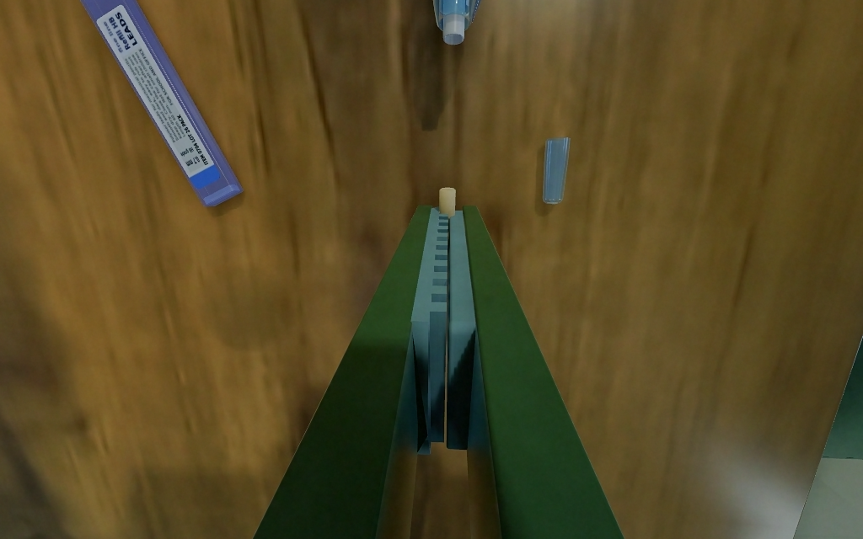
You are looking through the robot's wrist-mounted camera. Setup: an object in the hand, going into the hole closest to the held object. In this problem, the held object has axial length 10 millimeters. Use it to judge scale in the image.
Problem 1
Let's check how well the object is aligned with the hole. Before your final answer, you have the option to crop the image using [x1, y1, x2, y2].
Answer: [310, 0, 630, 320]
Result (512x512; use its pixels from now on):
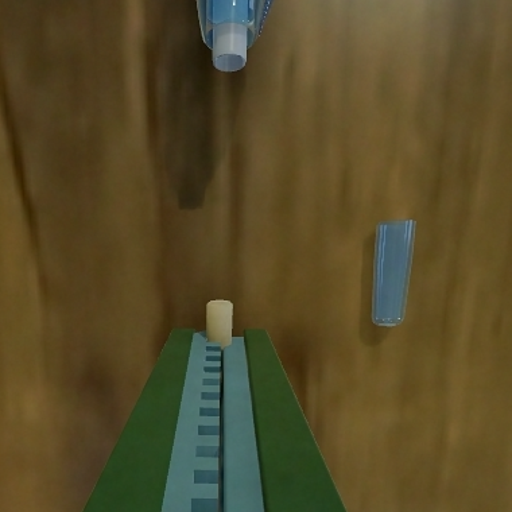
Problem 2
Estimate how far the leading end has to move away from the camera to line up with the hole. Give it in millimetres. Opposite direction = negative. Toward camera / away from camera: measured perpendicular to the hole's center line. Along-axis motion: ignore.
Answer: -0.8
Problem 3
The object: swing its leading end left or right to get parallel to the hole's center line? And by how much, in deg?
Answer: 0 deg
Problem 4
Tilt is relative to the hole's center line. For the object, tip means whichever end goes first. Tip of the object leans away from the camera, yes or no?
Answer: No
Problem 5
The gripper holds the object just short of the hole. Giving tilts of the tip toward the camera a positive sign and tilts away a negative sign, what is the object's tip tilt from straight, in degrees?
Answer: +19°
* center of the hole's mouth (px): (229, 62)
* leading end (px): (219, 302)
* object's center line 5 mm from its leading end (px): (219, 337)
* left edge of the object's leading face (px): (206, 302)
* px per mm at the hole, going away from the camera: 4.4
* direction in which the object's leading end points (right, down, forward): [-0.01, -0.89, -0.46]
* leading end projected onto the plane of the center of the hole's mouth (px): (222, 66)
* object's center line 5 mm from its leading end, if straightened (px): (219, 339)
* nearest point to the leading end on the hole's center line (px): (225, 301)
